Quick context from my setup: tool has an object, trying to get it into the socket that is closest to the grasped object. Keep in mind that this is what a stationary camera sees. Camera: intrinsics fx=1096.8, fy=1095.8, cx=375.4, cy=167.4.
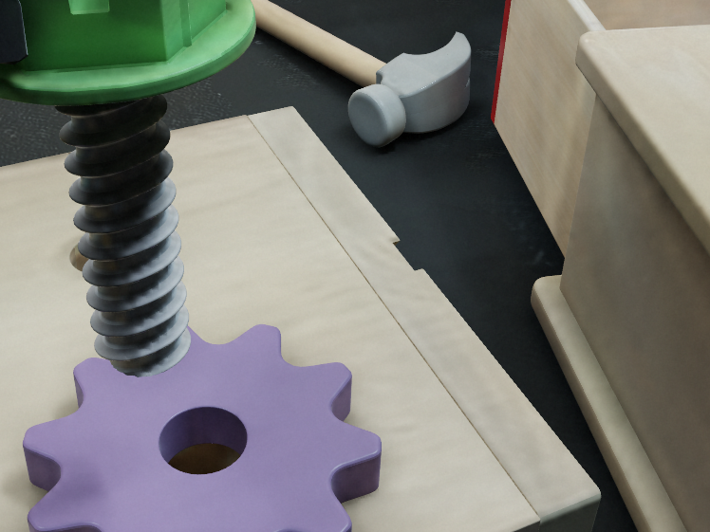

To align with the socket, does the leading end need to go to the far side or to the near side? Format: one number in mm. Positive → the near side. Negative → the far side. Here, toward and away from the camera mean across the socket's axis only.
-4.7
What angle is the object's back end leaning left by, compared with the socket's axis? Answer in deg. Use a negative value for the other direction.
1
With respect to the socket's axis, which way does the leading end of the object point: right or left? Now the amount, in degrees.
right, 1°
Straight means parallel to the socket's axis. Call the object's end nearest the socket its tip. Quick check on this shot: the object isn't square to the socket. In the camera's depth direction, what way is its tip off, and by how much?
Toward the camera, 3°
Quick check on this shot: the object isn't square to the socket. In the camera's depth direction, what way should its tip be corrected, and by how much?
Away from the camera, 3°
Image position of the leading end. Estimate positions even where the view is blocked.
(149, 349)
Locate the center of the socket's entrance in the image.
(203, 439)
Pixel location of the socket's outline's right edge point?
(246, 433)
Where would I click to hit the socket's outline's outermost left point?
(158, 444)
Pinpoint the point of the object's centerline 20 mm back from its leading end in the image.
(134, 227)
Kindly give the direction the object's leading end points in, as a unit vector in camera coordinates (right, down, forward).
[-0.01, 0.85, 0.53]
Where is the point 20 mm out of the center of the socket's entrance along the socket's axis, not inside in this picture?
(197, 342)
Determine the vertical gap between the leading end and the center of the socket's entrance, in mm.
24.3 mm
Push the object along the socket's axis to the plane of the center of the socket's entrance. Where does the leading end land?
(161, 469)
